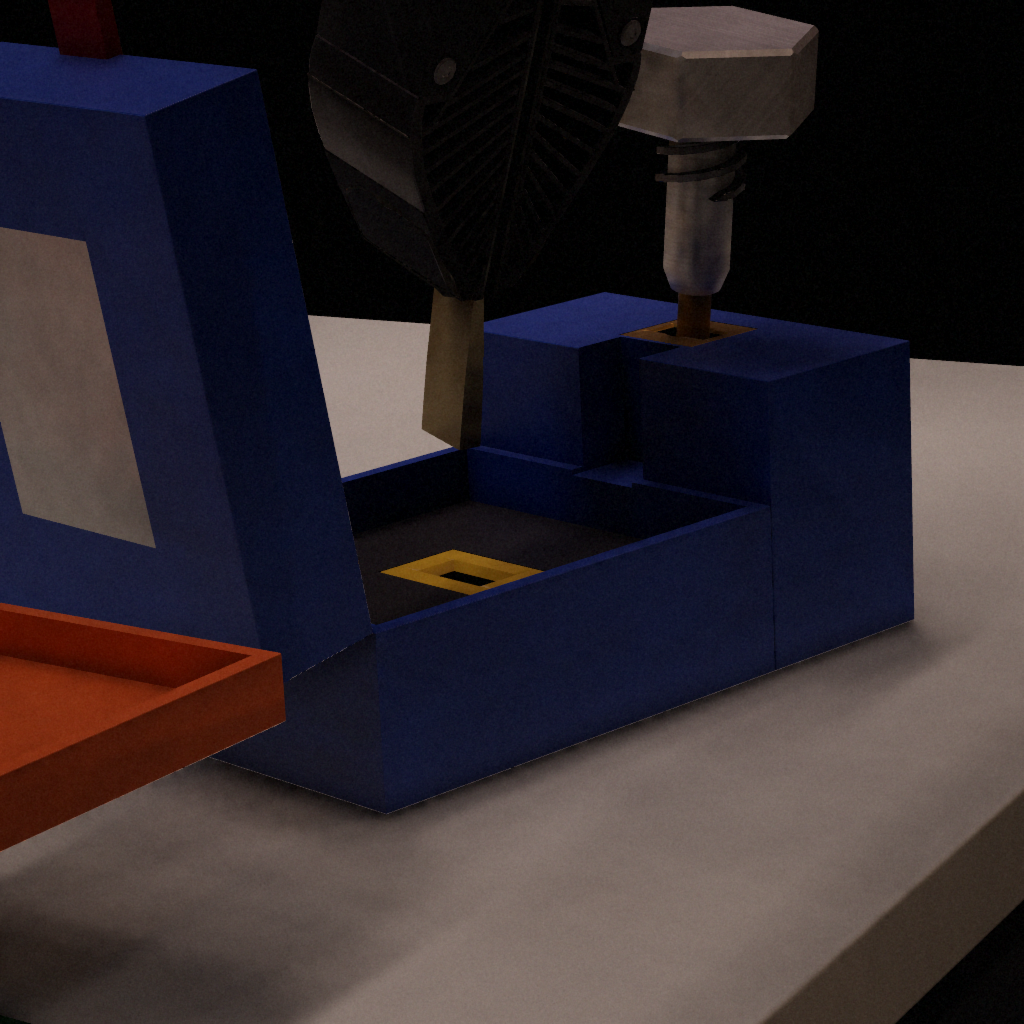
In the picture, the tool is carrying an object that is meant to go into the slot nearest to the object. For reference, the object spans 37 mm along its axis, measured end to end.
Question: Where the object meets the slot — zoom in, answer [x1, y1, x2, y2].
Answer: [300, 220, 720, 640]
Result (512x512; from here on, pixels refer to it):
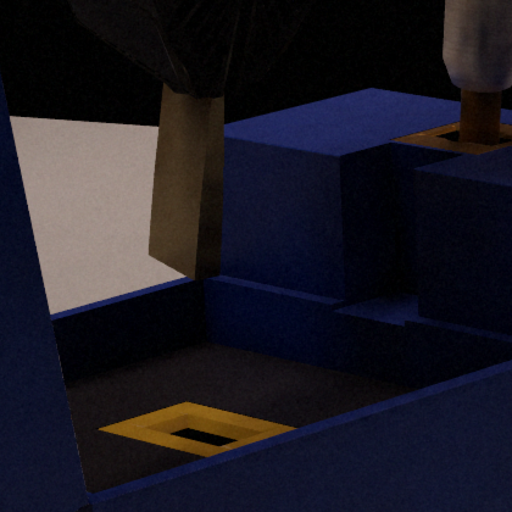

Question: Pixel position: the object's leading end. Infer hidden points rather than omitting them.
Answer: (183, 265)

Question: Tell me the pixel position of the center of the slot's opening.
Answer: (203, 430)

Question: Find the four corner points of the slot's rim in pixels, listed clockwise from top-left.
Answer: (148, 427), (187, 415), (258, 432), (219, 445)

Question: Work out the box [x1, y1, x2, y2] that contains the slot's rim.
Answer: [148, 415, 258, 445]

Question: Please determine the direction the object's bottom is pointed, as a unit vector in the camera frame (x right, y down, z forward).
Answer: [-0.06, 0.92, 0.38]

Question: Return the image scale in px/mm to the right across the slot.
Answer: 7.0

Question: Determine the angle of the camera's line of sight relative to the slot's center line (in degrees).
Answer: 74°

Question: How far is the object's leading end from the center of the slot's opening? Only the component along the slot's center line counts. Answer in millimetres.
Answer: 24.5 mm

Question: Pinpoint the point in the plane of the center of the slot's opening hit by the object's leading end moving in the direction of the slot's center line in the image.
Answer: (192, 433)

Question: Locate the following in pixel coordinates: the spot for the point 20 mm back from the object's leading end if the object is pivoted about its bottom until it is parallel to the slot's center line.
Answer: (176, 126)

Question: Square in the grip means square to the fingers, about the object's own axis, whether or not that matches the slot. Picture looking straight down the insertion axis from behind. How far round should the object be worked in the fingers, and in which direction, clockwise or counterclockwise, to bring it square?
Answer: 9° counterclockwise

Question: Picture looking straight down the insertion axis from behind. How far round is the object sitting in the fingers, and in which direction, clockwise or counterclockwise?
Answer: 9° clockwise

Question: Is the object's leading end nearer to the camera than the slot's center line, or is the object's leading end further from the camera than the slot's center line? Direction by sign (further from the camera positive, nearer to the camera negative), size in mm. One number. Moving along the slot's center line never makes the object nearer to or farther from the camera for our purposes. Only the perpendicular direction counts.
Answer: -1.2

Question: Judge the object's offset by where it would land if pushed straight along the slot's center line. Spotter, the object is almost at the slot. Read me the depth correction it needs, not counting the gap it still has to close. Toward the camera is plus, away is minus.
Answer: -1.2 mm

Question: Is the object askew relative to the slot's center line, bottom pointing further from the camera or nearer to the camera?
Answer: Further

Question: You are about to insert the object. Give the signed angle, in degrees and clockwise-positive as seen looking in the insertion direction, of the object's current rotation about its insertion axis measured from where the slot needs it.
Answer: +8°

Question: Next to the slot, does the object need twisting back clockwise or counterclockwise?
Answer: counterclockwise
